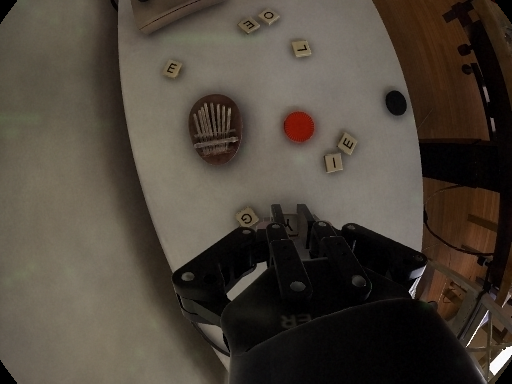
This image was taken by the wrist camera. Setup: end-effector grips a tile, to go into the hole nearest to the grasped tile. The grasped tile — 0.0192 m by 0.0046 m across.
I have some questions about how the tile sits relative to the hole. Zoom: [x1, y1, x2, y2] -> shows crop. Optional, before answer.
[240, 170, 340, 270]
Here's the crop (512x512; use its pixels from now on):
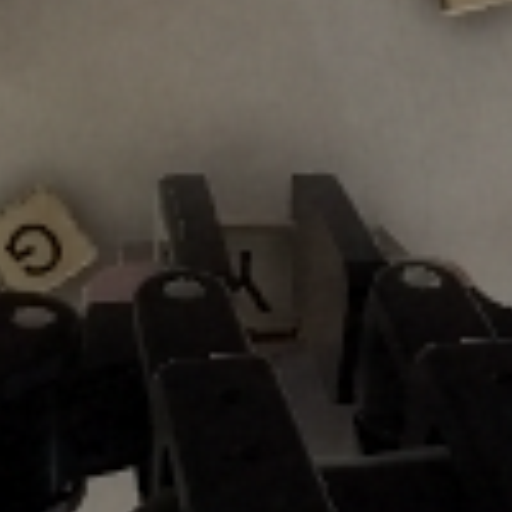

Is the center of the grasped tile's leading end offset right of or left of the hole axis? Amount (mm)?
left, 0.7 mm

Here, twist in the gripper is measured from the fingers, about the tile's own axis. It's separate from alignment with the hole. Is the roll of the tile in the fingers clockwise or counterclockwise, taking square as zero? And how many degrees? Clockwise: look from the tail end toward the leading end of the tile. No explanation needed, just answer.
clockwise, 5 deg

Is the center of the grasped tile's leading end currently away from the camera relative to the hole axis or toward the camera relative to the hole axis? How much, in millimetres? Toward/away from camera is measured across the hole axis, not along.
Hard to tell from this view: somewhere between 2.0 mm toward and 8.0 mm away. A closer look or another angle would help.

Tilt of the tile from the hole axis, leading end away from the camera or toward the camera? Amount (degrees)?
away, 7 deg

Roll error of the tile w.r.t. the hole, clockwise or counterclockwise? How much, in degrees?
clockwise, 5 deg

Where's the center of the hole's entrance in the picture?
(242, 336)

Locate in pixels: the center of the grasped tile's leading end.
(238, 325)

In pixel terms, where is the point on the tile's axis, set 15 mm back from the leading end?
(243, 244)

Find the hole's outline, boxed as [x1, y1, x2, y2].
[179, 325, 305, 347]

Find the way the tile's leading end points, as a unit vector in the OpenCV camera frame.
[0.00, 0.95, 0.30]

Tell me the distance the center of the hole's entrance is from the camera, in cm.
18.3 cm

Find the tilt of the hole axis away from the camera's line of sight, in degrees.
67 deg

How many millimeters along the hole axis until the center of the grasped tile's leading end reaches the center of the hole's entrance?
1.6 mm

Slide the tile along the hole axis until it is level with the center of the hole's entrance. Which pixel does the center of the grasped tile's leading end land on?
(238, 333)

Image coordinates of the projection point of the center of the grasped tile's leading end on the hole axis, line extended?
(242, 327)
